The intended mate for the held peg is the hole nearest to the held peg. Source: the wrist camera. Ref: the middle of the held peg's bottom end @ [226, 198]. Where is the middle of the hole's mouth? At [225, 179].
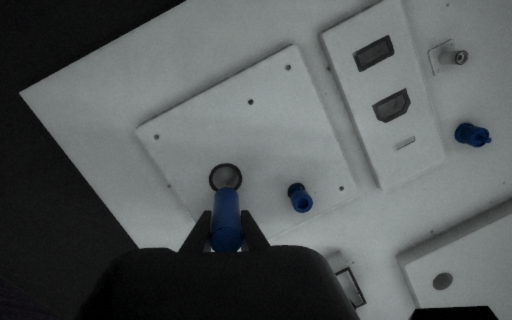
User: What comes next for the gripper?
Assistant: Move the held peg 11 mm closer to the camera. Then guide it straight in.
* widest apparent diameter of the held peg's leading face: 25 px
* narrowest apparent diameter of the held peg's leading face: 23 px
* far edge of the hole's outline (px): [226, 191]
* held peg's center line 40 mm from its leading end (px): [226, 230]
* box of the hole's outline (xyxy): [212, 166, 238, 191]
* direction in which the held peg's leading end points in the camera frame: [-0.09, -0.30, 0.95]
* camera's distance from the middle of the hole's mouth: 20.2 cm
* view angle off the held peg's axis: 24.7°
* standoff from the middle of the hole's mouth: 7 mm
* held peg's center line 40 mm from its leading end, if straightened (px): [227, 231]
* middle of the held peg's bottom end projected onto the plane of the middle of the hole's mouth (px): [226, 194]
